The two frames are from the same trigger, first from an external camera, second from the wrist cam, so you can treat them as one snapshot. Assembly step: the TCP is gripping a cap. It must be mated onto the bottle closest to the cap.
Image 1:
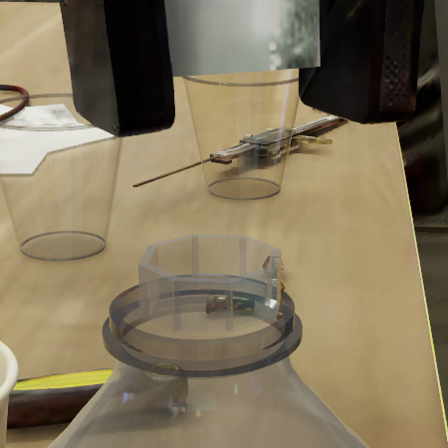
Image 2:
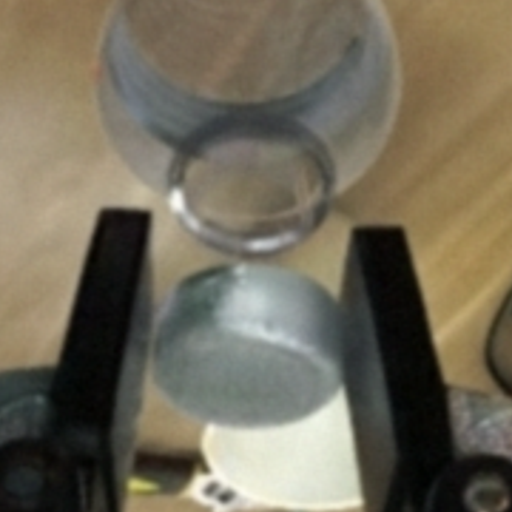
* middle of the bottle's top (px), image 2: x=249, y=219
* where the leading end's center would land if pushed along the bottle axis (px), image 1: x=225, y=265

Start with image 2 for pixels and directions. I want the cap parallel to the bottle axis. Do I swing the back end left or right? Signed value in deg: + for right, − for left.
1
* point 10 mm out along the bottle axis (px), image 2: x=250, y=259

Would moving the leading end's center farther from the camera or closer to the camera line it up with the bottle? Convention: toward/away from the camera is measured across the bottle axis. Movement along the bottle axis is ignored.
farther
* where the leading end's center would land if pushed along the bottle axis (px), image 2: x=246, y=199
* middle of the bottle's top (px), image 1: x=210, y=256

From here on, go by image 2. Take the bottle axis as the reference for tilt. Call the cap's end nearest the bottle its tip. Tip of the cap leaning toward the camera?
Yes

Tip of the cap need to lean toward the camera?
No
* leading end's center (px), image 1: x=224, y=72
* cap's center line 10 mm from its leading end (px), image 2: x=249, y=382
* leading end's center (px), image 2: x=248, y=320
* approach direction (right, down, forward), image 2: [-0.06, -0.70, 0.71]
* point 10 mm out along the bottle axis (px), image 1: x=209, y=191
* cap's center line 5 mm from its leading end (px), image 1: x=221, y=34
